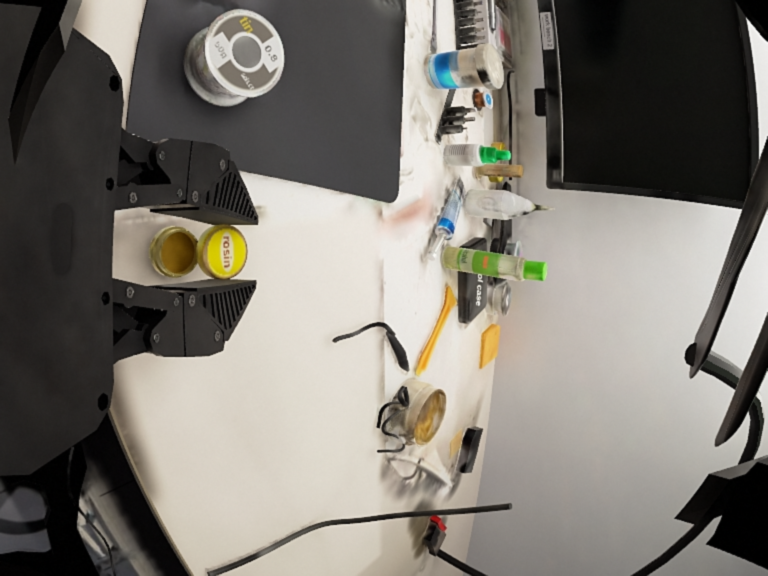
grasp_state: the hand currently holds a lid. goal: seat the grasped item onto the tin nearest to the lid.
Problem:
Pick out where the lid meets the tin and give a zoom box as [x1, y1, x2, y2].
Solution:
[140, 180, 300, 340]
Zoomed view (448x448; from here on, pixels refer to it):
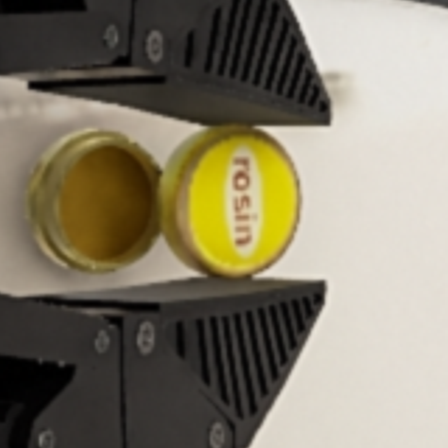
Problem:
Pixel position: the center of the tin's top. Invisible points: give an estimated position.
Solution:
[112, 204]
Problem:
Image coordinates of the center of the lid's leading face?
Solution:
[221, 201]
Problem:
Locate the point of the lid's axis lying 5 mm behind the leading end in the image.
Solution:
[234, 201]
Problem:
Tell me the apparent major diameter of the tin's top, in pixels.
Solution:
132
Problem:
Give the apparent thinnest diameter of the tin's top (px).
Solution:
114
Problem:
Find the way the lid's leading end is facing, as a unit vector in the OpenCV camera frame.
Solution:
[-0.83, -0.07, 0.56]
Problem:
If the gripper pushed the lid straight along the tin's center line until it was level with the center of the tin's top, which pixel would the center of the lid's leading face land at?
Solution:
[178, 195]
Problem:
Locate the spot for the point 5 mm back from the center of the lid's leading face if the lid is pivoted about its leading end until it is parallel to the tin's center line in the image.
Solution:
[233, 203]
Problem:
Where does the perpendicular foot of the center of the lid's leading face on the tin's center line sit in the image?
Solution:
[152, 211]
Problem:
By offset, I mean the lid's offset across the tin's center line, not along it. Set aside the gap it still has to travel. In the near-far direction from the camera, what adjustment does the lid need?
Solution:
Move it nearer the camera.
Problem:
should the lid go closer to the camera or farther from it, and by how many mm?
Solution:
closer to the camera, 15.2 mm
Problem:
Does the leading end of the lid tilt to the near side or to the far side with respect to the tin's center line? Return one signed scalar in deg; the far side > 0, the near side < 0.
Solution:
-2
